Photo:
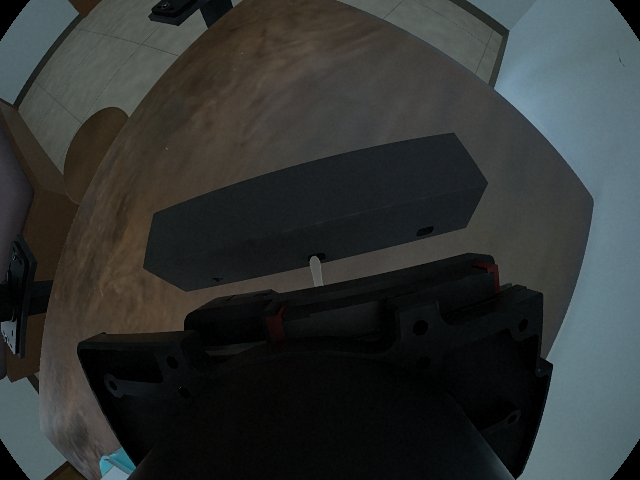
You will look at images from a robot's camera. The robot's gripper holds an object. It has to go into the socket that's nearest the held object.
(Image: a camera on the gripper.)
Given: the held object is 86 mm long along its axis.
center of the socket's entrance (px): x=316, y=257
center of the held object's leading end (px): x=313, y=257
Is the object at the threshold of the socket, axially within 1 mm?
yes
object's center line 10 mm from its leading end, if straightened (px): x=316, y=272
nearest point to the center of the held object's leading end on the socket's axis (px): x=316, y=257
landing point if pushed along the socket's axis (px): x=313, y=256
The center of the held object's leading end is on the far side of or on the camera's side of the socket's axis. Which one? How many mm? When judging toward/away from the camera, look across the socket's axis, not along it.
1.6 mm to the camera's side
